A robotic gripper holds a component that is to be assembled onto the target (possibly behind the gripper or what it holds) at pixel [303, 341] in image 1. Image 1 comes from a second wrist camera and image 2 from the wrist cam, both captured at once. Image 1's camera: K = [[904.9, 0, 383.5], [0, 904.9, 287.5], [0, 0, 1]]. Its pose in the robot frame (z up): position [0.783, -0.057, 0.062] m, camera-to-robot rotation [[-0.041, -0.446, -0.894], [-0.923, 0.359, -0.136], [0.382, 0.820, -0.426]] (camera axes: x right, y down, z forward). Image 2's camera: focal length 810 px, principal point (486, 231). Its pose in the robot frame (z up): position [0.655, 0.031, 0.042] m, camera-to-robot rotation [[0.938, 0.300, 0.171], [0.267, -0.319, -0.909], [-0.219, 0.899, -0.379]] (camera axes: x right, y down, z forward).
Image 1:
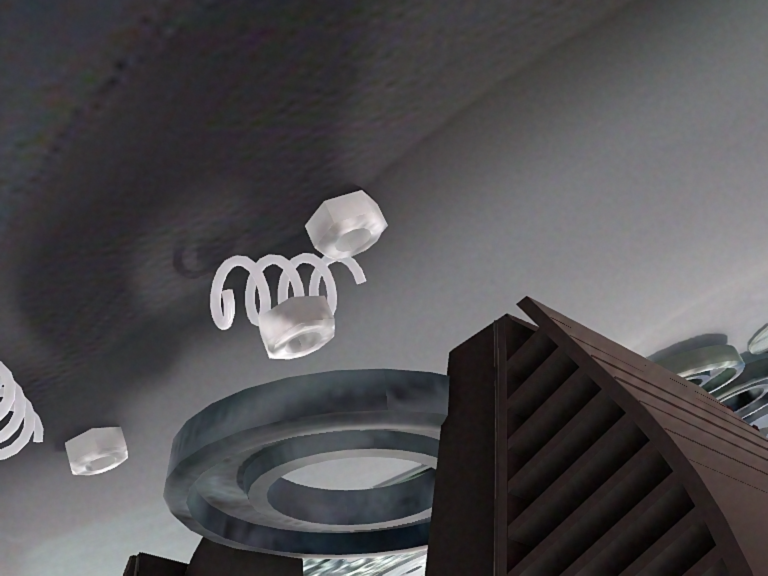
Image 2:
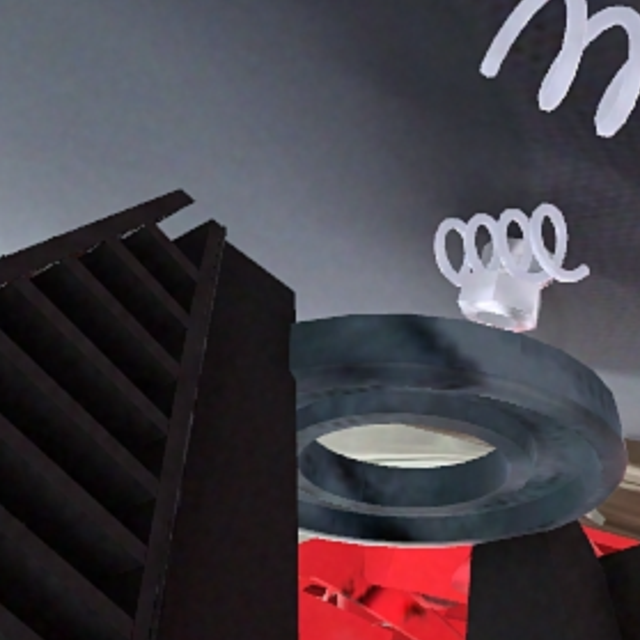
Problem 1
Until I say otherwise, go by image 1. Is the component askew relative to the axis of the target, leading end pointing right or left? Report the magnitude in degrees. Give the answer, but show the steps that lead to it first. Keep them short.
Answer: Leading end at (356, 456)
10 mm back along its center line: (360, 532)
If it were straight, that would be at (386, 529)
The difference has a component of 25.3 px left
At about 8.15 px/mm, that's 25.3 / 8.15 = 3.1 mm
Its back end leans asin(3.1 / 10) = 18° that way, so its leading end points right
Final answer: 18° right
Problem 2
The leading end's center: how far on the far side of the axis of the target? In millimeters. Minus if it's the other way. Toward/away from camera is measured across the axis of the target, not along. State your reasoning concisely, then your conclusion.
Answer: Image 1: leading end at (356, 456), target at (303, 341)
Image 2: leading end at (407, 427), target at (497, 320)
Let g be the gap along the axis, d the offset away from image 1's camera, and s the offset to the right in image 1
s ≈ 0.7 mm
In image 1 it looks 16.3 mm out along the axis: 0.91 g + 0.41 d = 16.3
In image 2 it looks -7.2 mm across the axis (right is positive): -0.98 d - 0.19 s = -7.2
Solving: g = 14.7 mm, d = 7.2 mm
Final answer: 7.2
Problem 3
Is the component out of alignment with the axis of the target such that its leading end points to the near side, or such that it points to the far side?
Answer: far side
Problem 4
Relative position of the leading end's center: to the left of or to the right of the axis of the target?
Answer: right
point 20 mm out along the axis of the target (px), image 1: (361, 483)
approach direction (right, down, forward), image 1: [-0.38, -0.82, 0.43]
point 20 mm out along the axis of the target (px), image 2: (459, 491)
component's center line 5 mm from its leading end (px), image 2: (404, 470)
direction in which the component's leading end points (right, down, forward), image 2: [0.01, -0.78, 0.62]
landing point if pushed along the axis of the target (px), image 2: (439, 305)
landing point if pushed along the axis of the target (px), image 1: (316, 359)
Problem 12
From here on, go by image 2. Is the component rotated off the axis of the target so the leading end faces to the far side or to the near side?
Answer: far side
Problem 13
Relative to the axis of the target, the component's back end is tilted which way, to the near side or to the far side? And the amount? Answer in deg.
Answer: 17° to the near side
